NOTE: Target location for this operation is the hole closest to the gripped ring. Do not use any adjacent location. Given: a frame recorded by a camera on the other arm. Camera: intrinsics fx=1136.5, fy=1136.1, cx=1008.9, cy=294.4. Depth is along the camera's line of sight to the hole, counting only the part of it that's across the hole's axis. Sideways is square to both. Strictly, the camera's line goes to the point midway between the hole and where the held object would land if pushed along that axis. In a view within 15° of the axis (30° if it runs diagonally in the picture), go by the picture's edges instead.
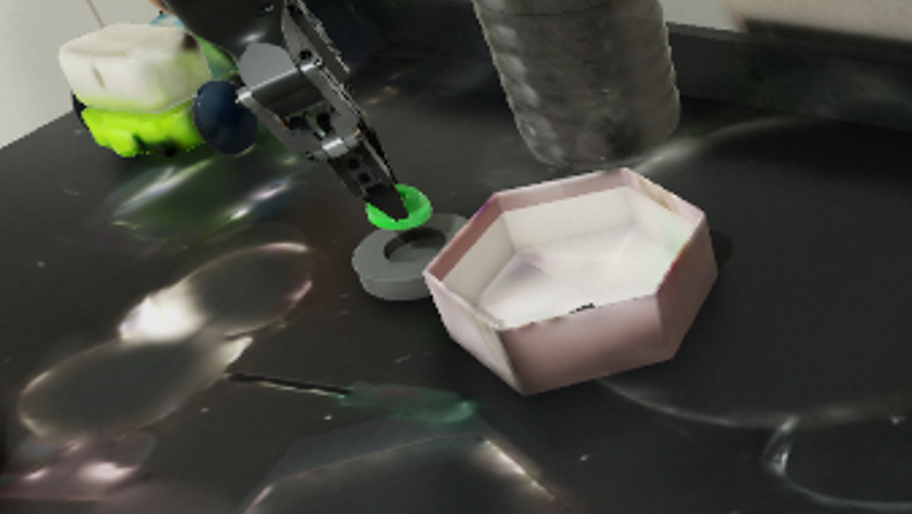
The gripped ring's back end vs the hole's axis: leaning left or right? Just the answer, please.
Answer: Right
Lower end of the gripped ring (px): (400, 213)
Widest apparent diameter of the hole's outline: 65 px
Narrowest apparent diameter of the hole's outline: 31 px
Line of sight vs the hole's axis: 58°
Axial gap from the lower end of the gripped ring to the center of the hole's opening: 22.7 mm
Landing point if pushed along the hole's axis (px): (413, 245)
